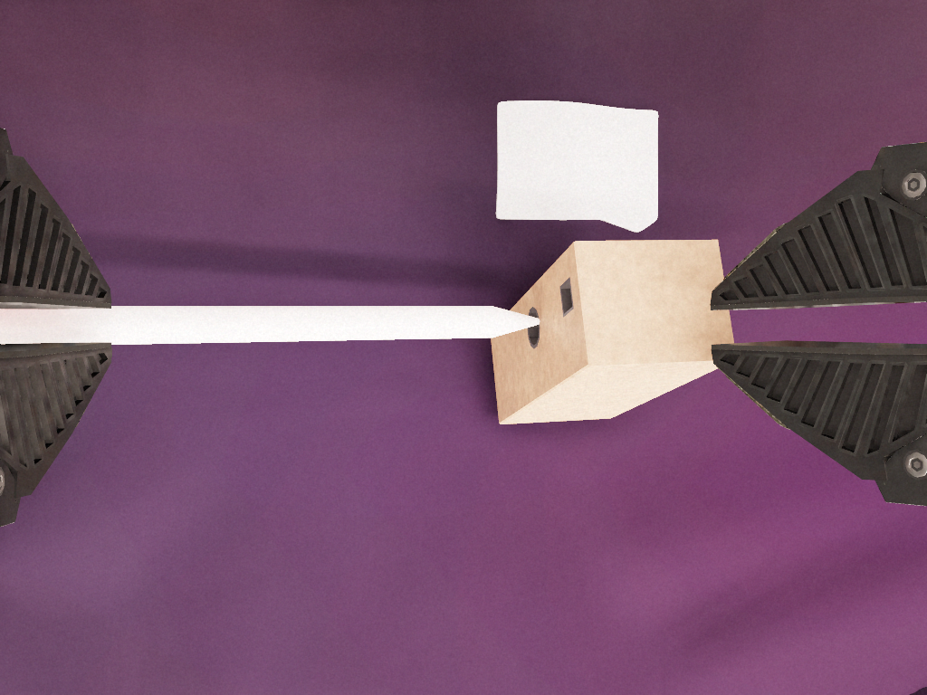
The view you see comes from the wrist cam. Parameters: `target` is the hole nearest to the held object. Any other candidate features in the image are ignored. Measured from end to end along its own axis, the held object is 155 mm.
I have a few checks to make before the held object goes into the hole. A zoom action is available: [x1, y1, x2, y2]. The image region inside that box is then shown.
[430, 220, 580, 370]
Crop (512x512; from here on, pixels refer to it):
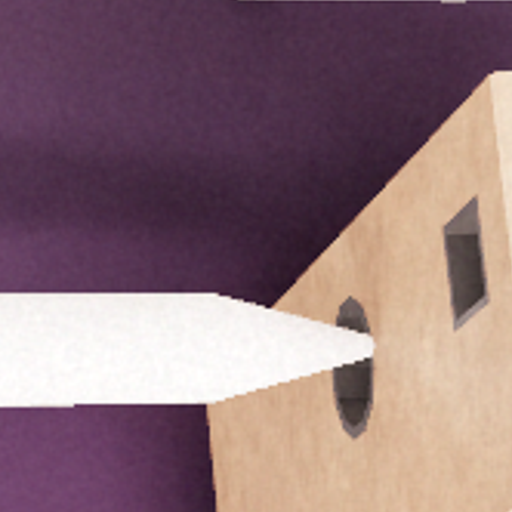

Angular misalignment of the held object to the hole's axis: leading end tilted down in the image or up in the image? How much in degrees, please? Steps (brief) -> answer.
Leading end at [372, 346]
30 mm back along its center line: [43, 349]
If it were straight, that would be at [12, 356]
The difference has a component of 6.0 px up in the image
At about 12.75 px/mm, that's 6.0 / 12.75 = 0.5 mm
Its tail end leans asin(0.5 / 30) = 1° that way, so its leading end points down in the image
Answer: 1° down

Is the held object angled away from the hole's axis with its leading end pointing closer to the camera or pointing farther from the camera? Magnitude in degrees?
14° farther

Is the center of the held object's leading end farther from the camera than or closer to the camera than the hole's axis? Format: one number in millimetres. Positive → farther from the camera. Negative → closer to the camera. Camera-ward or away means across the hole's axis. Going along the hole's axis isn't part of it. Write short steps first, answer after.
Leading end at [372, 346], hole at [352, 368]
Gap along the axis ≈ 0.3 mm
Pushed straight in, it lands at [375, 346]
Its miss has a component of 23.8 px closer to the camera
Scale that way ≈ 3.68 px/mm
Offset = 23.8 / 3.68 = 6.5 mm
Answer: -6.5

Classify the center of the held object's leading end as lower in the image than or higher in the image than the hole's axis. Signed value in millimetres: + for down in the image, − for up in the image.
-1.8

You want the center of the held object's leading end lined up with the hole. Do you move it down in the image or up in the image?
Down

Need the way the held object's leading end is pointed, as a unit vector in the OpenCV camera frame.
[0.89, -0.02, 0.46]

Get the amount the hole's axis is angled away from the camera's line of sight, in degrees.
73

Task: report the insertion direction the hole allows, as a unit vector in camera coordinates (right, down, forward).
[0.97, -0.03, 0.23]

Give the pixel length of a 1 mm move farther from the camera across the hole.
3.6
